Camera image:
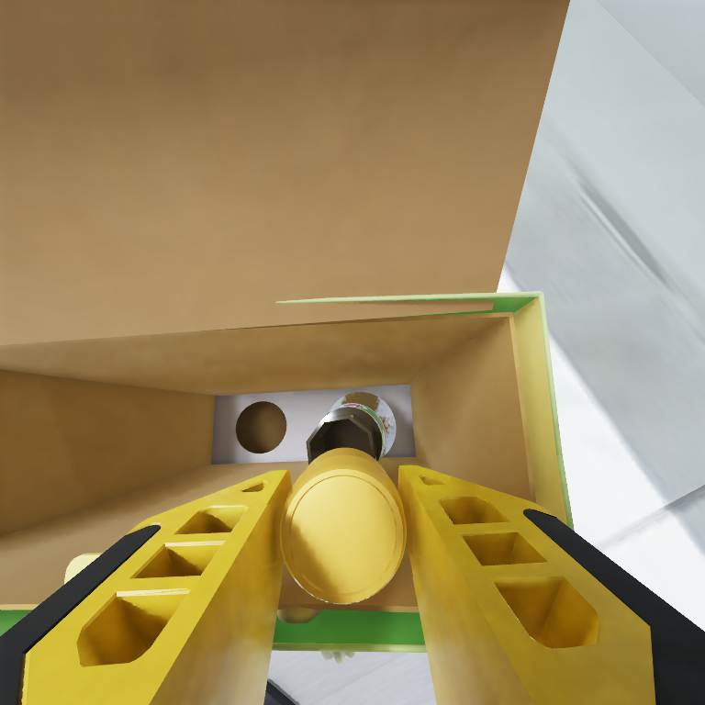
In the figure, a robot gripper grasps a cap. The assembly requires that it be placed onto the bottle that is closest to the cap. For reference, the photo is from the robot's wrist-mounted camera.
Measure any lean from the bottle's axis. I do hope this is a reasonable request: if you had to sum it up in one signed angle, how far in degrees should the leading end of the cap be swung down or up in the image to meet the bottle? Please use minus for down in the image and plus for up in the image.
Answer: +1.7°
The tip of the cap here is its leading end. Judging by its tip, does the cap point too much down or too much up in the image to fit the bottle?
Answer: down
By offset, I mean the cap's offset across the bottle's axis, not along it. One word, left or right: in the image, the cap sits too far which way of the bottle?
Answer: right
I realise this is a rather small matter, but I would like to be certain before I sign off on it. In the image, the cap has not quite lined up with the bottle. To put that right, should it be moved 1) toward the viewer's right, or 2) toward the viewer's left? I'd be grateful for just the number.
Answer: 2
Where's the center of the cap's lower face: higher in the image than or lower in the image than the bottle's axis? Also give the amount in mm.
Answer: Lower, 14.8 mm
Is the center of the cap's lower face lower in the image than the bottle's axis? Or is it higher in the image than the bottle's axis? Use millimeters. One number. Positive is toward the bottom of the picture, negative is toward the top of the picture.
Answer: +14.8
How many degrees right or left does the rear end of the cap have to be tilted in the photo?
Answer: 5.6° left.
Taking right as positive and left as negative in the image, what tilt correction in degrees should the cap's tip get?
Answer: 5.6°
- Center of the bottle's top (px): [340, 450]
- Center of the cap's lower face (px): [344, 496]
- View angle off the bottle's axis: 10.5°
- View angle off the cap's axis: 13.8°
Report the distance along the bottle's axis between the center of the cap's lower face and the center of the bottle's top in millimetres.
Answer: Hard to tell from nearly end-on: probably 0 to 9 mm. A look from the side would settle it.
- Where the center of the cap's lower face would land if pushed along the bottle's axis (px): [346, 491]
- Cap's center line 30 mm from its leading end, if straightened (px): [332, 530]
